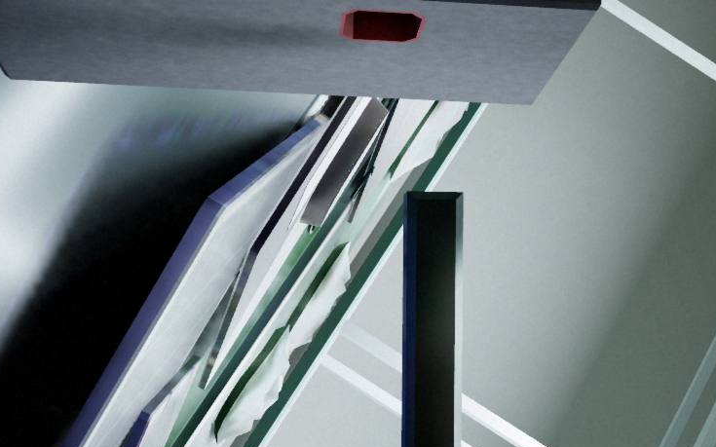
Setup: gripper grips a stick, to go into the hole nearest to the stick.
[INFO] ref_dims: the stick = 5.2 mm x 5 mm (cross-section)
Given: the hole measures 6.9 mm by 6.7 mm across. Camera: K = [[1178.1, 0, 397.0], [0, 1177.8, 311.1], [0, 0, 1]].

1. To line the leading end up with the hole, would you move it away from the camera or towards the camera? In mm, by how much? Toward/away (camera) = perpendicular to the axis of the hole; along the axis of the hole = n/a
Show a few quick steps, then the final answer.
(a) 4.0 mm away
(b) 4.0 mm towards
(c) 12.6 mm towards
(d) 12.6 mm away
Leading end at (433, 193), hole at (381, 26)
Gap along the axis ≈ 14.7 mm
Pushed straight in, it lands at (434, 43)
Its miss has a component of 16.3 px away from the camera
Scale that way ≈ 4.1 px/mm
Offset = 16.3 / 4.1 = 4.0 mm
So: b
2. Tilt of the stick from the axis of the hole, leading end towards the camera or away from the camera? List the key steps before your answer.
If it were straight, the stick would be seen about 76° from end-on
It's seen about 84° from end-on
Its rear end leans 84 - 76 = 8° away from the camera, so its leading end points towards the camera
So: towards
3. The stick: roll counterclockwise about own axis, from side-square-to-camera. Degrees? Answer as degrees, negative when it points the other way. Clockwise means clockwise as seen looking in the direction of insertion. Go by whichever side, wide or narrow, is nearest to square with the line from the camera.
-7
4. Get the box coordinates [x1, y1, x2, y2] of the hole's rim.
[342, 11, 421, 41]
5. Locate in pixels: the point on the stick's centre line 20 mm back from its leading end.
(431, 407)
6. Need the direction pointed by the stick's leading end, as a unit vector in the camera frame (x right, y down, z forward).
[0.01, -1.00, 0.00]
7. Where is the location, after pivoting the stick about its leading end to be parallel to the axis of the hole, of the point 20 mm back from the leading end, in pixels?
(431, 407)
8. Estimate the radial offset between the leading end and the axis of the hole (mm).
6.4 mm
